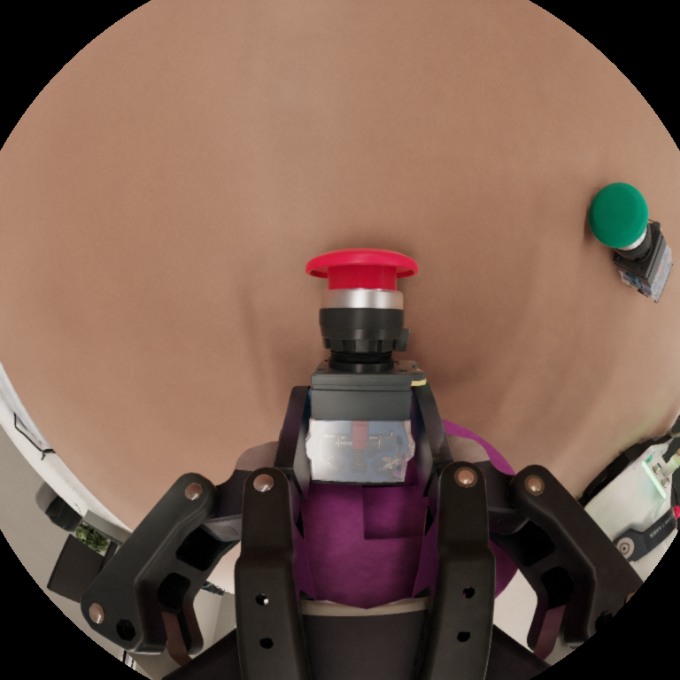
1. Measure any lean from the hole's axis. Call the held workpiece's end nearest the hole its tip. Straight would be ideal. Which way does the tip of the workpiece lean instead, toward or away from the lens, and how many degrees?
Toward the lens, 23°

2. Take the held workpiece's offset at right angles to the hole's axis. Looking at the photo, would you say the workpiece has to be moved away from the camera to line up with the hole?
No

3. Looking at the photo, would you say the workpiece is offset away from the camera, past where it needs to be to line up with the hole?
Yes

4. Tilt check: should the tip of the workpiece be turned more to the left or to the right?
left

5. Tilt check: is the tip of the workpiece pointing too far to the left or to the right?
right

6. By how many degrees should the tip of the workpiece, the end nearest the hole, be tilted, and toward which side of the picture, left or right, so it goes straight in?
8° to the left

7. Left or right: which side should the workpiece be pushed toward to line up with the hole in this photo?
right

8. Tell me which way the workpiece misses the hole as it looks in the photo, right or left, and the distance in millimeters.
Left, 24.6 millimeters

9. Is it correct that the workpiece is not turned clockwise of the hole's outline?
No

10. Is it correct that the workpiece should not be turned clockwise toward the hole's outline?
Yes
